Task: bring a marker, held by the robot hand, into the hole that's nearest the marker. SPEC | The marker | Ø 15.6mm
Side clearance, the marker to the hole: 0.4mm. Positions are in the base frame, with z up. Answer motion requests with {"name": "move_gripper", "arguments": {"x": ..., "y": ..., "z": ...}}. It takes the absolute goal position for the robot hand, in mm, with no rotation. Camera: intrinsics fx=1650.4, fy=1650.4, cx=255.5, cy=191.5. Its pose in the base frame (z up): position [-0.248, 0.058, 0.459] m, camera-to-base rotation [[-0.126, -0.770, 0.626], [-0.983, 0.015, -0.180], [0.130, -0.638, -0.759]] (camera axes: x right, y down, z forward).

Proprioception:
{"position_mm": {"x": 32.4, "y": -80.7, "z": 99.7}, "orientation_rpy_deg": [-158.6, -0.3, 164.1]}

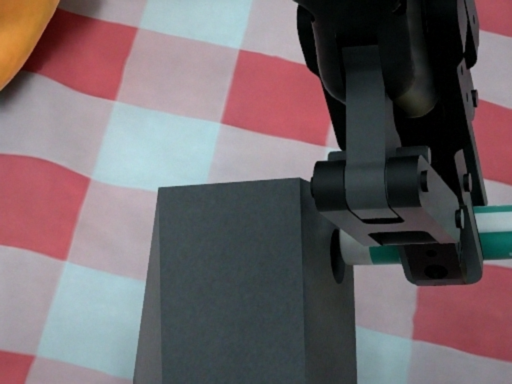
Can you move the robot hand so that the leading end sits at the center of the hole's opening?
{"name": "move_gripper", "arguments": {"x": 29.5, "y": -79.0, "z": 95.9}}
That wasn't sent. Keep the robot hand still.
{"name": "move_gripper", "arguments": {"x": 32.4, "y": -80.7, "z": 99.7}}
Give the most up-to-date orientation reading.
[-158.6, -0.3, 164.1]
